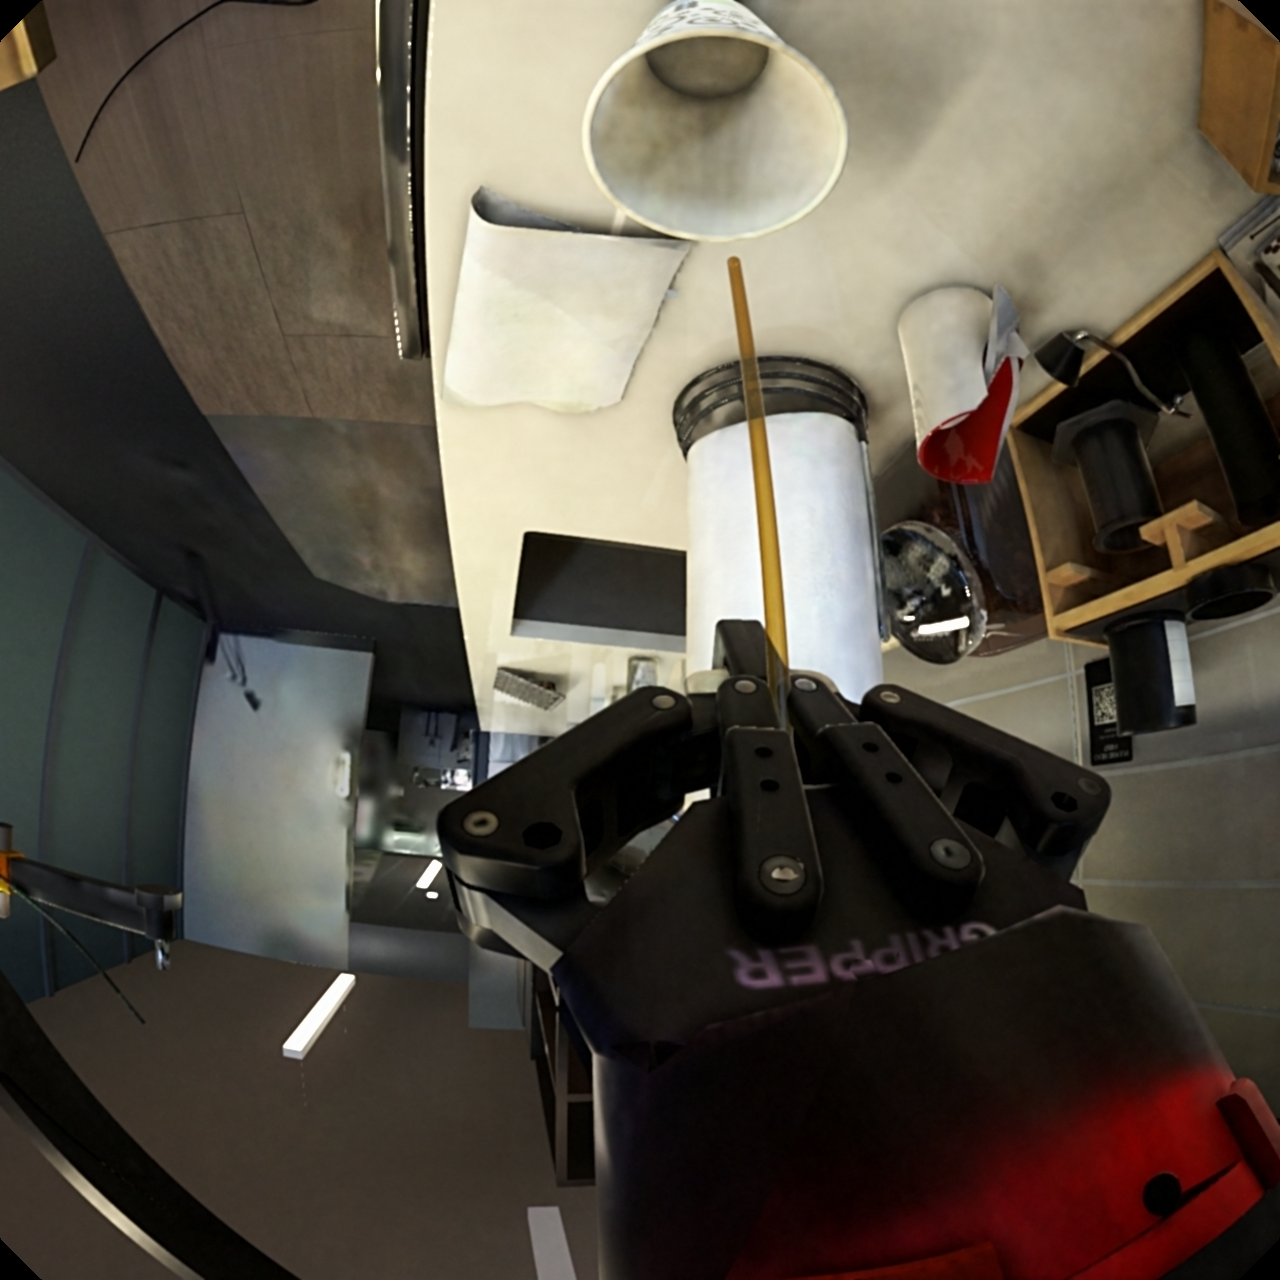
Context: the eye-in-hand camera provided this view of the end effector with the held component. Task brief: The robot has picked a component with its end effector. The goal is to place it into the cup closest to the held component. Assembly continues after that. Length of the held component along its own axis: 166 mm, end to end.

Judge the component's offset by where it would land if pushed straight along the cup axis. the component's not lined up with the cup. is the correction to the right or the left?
to the left
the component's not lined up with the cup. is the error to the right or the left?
to the right
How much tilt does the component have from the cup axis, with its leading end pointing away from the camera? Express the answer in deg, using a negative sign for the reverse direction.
4
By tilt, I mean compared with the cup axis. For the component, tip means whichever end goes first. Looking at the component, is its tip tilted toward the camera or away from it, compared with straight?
away
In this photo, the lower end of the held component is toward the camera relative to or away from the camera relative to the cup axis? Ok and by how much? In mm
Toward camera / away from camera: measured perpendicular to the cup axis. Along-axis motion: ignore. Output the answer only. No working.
away, 34 mm
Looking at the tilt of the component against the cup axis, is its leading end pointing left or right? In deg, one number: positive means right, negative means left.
-2
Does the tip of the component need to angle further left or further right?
Further right
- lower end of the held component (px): [733, 260]
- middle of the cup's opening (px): [717, 145]
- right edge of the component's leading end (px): [740, 260]
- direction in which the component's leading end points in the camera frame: [0.01, -0.94, 0.34]
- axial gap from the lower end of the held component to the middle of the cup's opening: 24 mm
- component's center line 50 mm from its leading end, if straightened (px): [741, 364]
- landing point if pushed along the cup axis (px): [729, 221]
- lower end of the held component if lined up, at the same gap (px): [721, 179]
